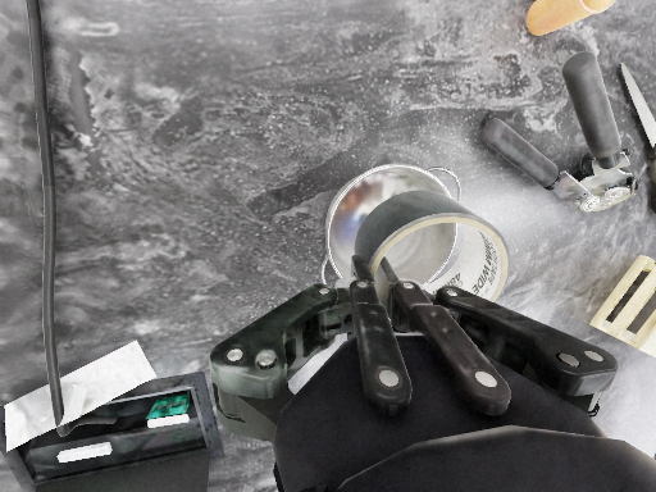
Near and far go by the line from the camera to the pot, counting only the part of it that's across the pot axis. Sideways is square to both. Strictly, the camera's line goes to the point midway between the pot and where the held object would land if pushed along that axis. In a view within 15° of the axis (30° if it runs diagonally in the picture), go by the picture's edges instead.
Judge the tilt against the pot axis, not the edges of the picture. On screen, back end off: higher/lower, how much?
Lower, 13°
